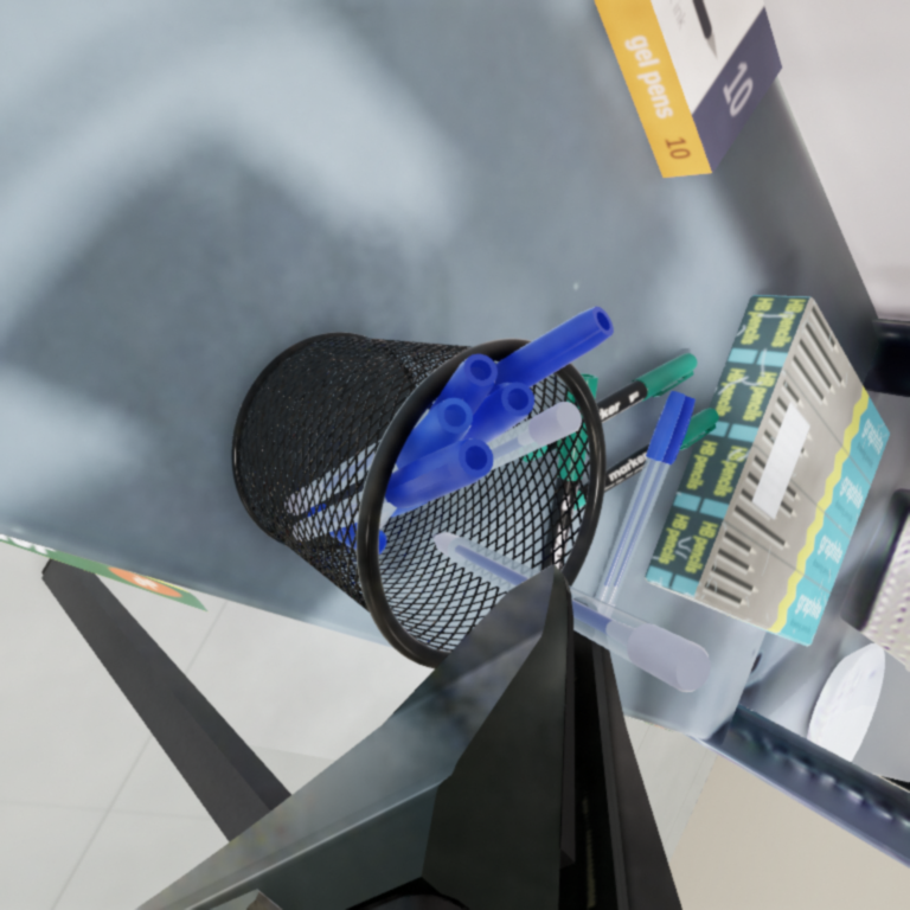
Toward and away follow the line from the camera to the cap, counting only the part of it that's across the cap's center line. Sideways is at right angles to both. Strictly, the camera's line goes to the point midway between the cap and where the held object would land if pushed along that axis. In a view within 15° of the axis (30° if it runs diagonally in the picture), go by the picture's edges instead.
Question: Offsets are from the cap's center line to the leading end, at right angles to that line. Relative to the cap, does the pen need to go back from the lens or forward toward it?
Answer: Forward toward the lens, 6.3 mm.

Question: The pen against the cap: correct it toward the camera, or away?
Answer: toward the camera

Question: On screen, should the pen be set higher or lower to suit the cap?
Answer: lower

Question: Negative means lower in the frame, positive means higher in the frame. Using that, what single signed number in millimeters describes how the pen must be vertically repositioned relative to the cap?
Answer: -10.4 mm

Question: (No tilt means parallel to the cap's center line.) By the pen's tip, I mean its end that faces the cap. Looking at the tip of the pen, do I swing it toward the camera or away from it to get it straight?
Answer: Toward

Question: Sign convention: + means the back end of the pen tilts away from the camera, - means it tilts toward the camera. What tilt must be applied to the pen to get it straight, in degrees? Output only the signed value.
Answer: +24

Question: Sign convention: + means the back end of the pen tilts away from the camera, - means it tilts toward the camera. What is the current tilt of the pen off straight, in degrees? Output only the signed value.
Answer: -24
